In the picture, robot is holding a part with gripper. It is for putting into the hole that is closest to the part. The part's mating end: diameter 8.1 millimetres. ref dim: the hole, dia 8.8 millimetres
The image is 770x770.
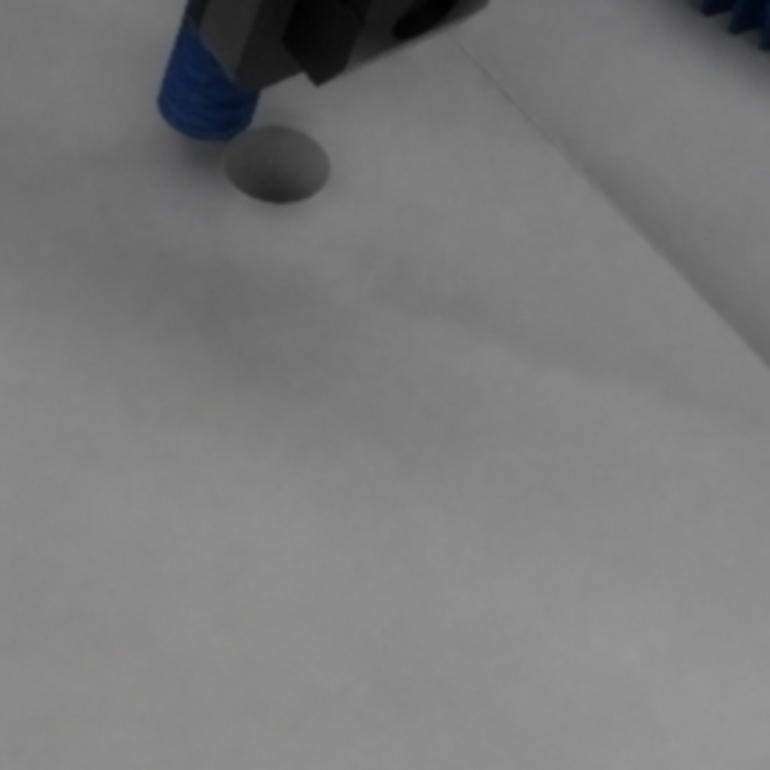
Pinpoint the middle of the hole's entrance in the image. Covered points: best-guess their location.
(276, 162)

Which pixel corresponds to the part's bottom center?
(204, 106)

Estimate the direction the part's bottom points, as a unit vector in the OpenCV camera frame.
[-0.23, 0.58, 0.78]

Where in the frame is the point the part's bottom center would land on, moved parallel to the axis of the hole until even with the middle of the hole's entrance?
(200, 137)

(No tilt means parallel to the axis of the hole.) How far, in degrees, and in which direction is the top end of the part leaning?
7° to the right

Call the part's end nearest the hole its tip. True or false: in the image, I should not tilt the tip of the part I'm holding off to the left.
True

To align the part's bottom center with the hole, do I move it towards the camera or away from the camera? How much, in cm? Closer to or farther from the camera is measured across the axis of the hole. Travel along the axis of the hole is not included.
Towards, 0.16 cm

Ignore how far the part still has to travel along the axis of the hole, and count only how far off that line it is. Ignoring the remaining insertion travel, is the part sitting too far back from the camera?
Yes.
